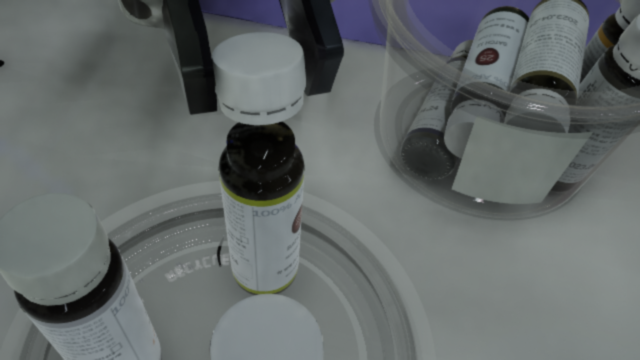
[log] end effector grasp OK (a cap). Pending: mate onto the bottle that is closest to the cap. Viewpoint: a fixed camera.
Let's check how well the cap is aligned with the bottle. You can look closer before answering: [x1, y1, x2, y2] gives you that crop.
[150, 0, 360, 210]
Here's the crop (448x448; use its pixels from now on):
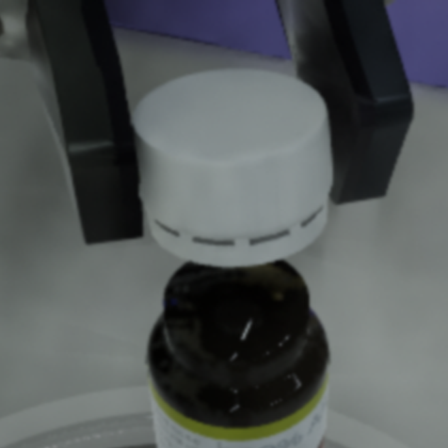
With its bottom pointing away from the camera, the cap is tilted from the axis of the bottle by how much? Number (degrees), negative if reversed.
-10
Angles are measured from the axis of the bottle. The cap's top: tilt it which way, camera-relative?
Toward the camera.
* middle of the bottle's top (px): (236, 298)
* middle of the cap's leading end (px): (238, 216)
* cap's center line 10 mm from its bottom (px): (232, 139)
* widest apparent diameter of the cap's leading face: 179 px
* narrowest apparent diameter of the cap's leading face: 97 px
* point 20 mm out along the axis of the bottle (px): (233, 175)
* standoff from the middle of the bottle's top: 13.6 mm
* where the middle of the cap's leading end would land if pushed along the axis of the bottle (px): (241, 296)
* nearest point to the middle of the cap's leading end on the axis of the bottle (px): (234, 218)
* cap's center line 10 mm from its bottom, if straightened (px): (237, 148)
